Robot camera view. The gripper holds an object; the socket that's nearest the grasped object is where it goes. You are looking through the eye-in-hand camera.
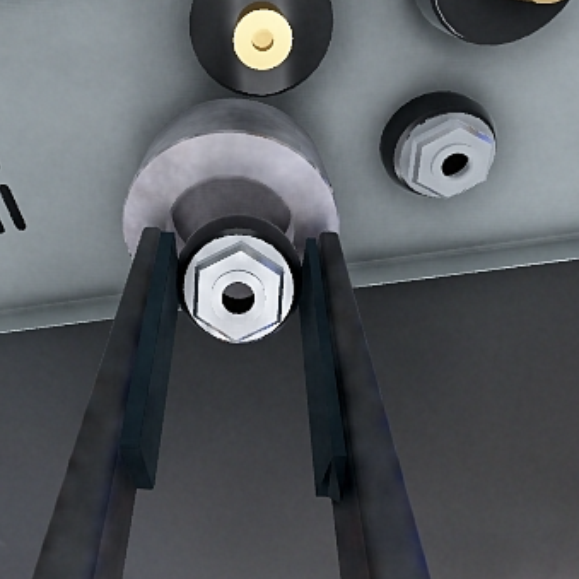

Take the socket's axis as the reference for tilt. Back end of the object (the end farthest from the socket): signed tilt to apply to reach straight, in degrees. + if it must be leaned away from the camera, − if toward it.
20°
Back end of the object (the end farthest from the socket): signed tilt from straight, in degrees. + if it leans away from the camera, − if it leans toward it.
-20°
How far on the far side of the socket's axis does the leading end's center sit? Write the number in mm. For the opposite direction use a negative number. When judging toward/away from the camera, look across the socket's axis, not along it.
6
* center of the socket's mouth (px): (229, 232)
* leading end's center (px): (238, 275)
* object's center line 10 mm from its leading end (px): (238, 289)
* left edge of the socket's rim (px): (165, 229)
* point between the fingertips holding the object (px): (239, 262)
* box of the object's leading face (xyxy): [176, 213, 301, 335]
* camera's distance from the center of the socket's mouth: 11.7 cm
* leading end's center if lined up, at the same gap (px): (228, 253)
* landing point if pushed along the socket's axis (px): (239, 253)
